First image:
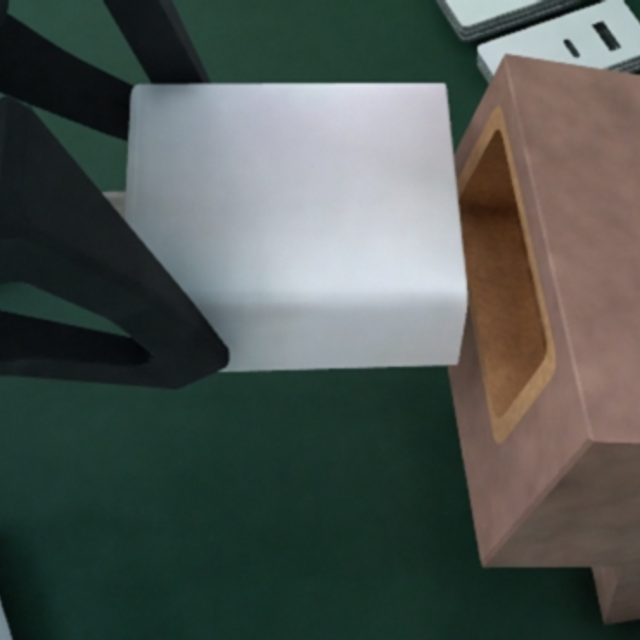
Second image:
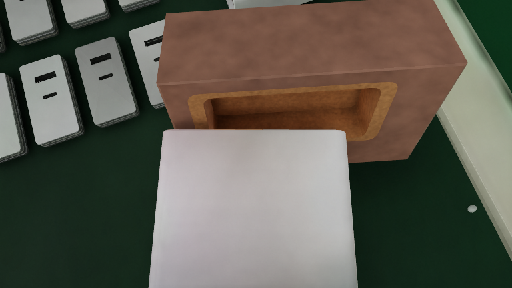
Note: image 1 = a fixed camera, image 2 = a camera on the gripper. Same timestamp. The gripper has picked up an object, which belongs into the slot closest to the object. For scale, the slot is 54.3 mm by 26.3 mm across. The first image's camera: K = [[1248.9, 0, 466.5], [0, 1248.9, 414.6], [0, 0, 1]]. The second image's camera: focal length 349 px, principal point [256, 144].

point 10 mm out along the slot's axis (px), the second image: [294, 145]
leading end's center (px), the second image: [254, 143]
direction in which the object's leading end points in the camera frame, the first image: [0.99, -0.03, 0.12]
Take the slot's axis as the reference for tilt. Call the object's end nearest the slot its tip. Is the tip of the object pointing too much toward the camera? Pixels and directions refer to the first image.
Yes
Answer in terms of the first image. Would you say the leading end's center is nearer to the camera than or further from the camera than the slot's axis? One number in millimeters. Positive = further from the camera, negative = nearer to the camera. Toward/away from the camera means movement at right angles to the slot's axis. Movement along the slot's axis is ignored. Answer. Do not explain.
8.8
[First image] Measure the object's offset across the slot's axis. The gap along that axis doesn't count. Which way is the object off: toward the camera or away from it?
Away from the camera, 8.8 mm.
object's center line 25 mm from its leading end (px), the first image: [325, 225]
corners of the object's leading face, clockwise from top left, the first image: [445, 76], [468, 299], [457, 370], [437, 159]
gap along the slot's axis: 7.4 mm
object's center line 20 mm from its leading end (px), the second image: [254, 206]
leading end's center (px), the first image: [451, 223]
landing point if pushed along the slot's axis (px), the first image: [485, 226]
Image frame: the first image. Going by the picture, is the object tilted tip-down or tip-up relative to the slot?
tip-up
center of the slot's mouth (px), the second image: [290, 119]
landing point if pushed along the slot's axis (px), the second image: [253, 124]
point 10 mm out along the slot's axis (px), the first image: [450, 268]
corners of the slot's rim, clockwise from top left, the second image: [201, 99], [383, 87], [364, 137], [213, 146]
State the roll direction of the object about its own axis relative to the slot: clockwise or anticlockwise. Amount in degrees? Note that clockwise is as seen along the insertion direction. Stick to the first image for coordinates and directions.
1.5° clockwise
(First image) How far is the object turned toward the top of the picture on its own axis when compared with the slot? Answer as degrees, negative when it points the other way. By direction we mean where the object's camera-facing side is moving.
-1.5
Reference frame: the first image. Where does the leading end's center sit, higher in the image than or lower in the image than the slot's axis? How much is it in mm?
8.8 mm higher
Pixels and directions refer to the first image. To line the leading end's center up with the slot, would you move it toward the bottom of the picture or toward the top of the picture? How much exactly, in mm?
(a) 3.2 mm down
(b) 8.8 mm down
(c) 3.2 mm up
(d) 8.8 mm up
b
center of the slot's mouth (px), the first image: [497, 272]
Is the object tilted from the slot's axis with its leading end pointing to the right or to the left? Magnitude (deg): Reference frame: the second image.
4.6° right
